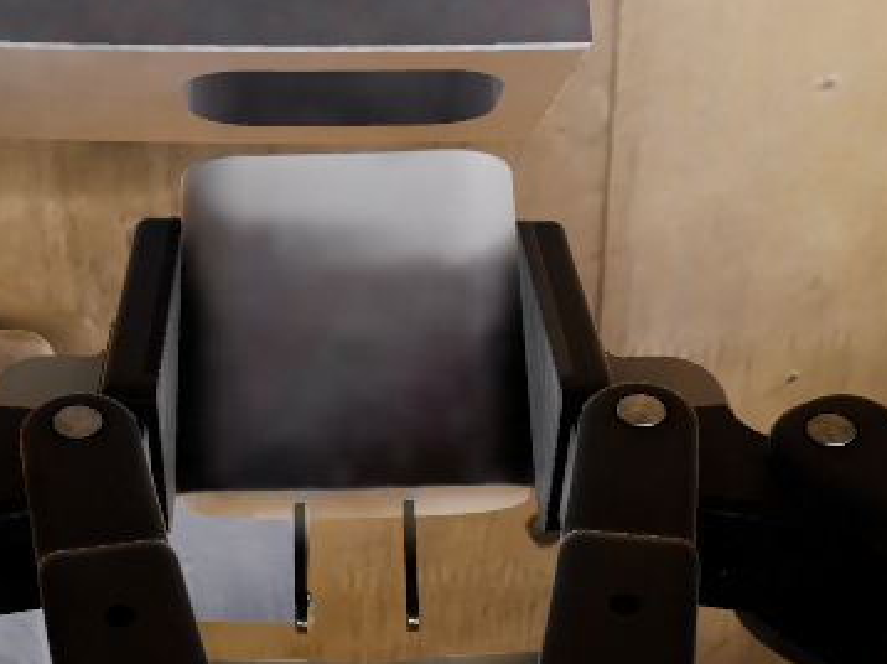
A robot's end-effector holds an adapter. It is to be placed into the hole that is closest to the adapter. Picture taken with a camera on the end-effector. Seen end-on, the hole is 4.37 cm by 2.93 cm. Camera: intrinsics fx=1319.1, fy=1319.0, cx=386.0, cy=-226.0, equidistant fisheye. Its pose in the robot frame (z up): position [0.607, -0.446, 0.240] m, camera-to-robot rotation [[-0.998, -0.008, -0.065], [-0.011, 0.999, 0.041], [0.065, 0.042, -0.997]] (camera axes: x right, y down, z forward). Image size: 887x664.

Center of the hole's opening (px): (342, 100)
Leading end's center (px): (347, 190)
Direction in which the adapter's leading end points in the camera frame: [-0.03, -0.77, 0.63]
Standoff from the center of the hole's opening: 14.2 mm
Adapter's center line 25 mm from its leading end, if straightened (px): (350, 378)

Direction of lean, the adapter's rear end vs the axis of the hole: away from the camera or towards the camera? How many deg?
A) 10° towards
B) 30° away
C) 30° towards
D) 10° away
A

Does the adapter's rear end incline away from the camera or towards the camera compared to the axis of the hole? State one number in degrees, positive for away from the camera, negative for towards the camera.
-10

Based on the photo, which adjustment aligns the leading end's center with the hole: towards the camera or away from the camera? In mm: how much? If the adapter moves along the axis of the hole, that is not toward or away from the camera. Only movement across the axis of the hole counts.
6.5 mm away

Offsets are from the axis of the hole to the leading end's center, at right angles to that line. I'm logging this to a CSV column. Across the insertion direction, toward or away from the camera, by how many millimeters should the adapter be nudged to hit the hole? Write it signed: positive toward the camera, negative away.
-6.5

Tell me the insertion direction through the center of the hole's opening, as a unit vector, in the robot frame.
[0.00, -0.85, -0.53]

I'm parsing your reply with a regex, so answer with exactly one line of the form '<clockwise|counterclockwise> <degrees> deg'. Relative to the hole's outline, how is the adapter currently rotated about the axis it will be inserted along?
counterclockwise 3 deg

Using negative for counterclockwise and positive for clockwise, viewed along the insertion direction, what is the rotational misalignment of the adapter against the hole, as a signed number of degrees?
-3°

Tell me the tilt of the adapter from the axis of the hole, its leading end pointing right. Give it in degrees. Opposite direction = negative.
0

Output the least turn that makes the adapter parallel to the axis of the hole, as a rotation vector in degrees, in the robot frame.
[-10, 0, 0]

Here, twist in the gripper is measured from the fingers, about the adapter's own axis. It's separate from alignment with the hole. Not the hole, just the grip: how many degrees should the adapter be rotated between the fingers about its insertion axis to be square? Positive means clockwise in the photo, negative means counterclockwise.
4°

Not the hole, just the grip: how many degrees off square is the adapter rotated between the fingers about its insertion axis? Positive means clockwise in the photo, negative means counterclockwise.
-4°

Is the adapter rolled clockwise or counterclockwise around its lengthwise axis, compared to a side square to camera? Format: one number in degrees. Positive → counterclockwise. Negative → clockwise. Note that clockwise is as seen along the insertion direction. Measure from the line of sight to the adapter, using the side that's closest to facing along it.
+2
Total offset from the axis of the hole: 6.5 mm
